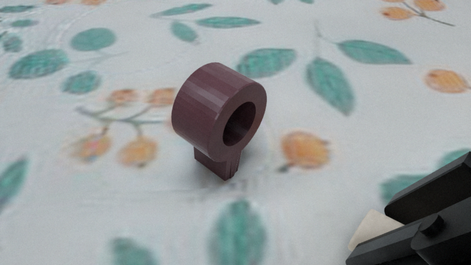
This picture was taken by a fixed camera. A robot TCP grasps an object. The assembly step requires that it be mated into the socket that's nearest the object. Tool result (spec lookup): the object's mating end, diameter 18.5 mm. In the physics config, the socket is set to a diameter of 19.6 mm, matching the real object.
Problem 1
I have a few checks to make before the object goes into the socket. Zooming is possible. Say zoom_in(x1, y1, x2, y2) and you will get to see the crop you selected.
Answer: zoom_in(190, 25, 430, 265)
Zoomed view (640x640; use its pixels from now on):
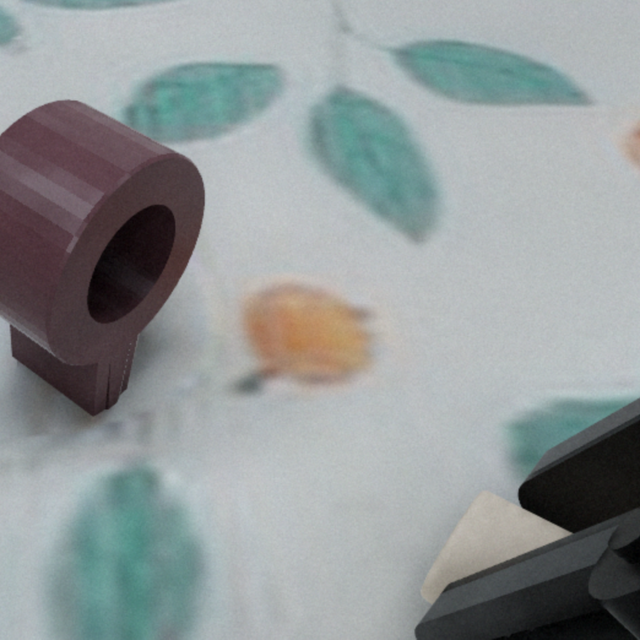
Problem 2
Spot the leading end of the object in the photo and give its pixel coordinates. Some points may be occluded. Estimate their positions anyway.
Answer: [451, 541]
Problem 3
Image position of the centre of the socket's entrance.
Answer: [133, 265]
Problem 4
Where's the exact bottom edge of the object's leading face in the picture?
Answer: [419, 595]
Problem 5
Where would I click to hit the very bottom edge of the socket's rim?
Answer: [96, 321]
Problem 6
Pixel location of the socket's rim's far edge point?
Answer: [156, 282]
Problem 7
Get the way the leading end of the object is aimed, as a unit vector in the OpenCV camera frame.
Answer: [-0.75, -0.45, 0.49]
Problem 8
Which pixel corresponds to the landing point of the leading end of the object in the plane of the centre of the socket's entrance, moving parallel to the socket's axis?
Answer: [130, 327]
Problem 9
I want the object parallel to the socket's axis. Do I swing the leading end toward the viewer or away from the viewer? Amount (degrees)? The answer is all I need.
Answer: toward, 2°
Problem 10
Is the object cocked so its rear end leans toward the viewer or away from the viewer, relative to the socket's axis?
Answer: toward
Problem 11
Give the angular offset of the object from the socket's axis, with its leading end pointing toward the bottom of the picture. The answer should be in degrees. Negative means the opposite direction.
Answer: 1
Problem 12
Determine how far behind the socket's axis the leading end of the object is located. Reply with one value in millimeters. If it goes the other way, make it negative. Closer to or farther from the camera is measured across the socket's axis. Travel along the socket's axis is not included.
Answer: 11
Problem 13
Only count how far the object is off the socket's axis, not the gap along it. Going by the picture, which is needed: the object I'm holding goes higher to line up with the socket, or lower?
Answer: higher
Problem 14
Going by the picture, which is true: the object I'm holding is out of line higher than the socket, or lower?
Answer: lower
